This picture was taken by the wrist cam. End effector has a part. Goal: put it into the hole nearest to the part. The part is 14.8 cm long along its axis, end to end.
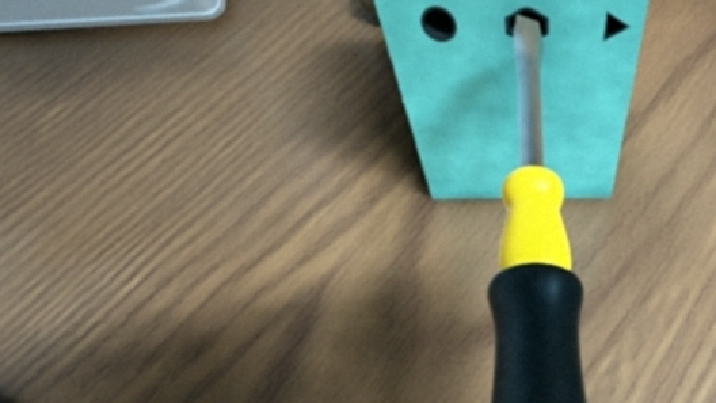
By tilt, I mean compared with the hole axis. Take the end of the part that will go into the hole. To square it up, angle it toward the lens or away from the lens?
Away from the lens

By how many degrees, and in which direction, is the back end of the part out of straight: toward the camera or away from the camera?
2°, away from the camera

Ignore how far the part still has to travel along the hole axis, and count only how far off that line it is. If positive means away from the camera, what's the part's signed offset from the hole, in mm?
-7 mm

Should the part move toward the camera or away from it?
away
